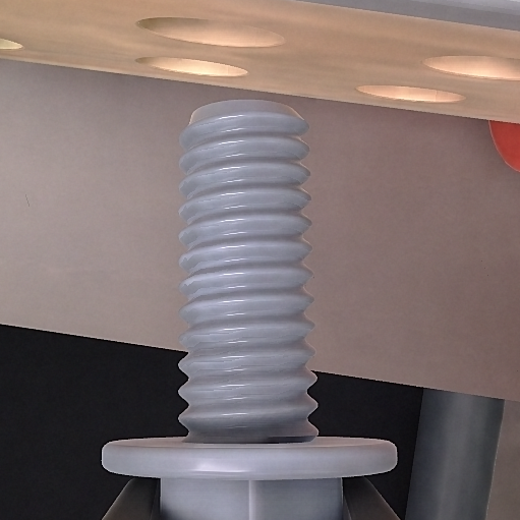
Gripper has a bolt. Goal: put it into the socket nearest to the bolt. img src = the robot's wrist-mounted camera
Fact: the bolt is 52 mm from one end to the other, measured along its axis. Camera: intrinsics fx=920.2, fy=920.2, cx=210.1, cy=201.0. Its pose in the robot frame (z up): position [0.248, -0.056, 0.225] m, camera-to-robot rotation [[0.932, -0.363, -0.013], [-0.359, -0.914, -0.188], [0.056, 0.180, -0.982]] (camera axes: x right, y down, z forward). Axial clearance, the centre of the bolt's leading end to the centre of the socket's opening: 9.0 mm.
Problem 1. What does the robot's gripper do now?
Swing the bolt's tail end 7° to the left and 13° away from the viewer, pivoting on its leading end. Shift the bolt 6 mm to the left and 3 mm toward the viewer. Then push it straight in.
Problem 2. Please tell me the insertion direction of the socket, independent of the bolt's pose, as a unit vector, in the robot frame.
[0.47, 0.87, -0.16]
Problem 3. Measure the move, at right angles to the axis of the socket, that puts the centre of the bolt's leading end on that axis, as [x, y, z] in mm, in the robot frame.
[-4.9, 3.1, 2.7]
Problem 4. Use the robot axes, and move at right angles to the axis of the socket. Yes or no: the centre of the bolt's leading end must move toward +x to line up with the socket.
No
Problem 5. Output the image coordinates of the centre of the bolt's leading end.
(247, 115)
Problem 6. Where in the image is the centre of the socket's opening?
(210, 32)
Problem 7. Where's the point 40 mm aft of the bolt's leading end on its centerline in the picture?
(252, 454)
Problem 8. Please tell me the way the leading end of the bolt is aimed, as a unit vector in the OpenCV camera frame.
[-0.01, -0.98, 0.21]
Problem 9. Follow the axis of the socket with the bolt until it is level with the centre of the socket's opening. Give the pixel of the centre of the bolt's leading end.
(256, 42)
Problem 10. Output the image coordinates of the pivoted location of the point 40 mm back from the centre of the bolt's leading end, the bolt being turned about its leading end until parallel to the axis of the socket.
(210, 439)
